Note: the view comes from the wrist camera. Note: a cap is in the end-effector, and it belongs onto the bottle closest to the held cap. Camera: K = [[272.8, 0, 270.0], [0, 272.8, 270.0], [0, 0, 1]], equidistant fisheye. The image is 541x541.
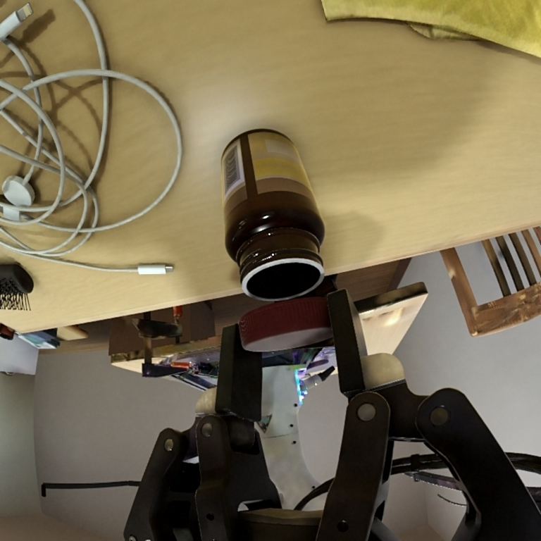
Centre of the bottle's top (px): [283, 283]
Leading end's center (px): [288, 315]
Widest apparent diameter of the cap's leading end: 102 px
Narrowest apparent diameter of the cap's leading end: 26 px
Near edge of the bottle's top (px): [279, 261]
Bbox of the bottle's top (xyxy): [241, 259, 325, 301]
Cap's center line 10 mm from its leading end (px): [293, 339]
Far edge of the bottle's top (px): [287, 299]
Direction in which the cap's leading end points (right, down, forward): [-0.16, -0.90, 0.42]
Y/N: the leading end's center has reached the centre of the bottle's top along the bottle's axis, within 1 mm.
No
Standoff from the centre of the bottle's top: 14 mm
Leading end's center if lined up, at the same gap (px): [289, 313]
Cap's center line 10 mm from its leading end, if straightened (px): [293, 338]
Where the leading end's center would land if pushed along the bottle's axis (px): [283, 285]
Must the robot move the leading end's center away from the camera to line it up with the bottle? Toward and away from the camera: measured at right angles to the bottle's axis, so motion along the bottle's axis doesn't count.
No
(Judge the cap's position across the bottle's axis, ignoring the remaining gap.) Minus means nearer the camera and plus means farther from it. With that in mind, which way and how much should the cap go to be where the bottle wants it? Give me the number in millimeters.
-2 mm
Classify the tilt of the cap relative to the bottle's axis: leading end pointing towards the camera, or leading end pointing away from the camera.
Towards
